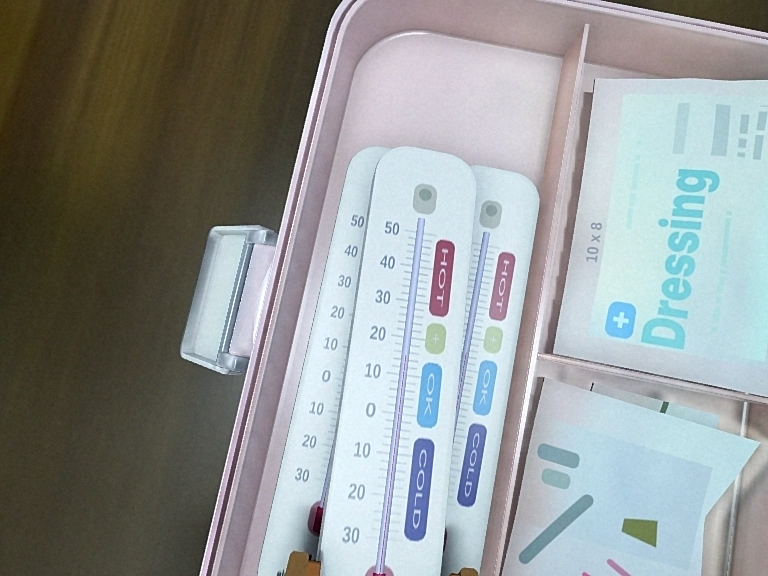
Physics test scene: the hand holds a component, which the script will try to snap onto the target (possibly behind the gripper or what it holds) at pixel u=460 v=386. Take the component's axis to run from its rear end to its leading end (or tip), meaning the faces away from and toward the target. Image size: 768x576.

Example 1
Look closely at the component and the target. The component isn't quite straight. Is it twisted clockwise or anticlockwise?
anticlockwise
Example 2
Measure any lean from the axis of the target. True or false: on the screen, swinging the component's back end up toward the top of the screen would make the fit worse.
True
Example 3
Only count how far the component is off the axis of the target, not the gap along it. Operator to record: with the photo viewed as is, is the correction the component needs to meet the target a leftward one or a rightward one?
Rightward
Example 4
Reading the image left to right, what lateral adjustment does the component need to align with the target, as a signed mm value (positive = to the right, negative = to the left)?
+20.6 mm
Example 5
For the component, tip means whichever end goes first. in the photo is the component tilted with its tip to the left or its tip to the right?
left
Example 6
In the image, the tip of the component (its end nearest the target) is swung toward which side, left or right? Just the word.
left
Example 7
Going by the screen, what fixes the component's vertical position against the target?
Bring it higher
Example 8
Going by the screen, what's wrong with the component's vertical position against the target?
It's low
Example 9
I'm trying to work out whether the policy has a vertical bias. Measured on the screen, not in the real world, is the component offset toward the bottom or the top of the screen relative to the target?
Bottom
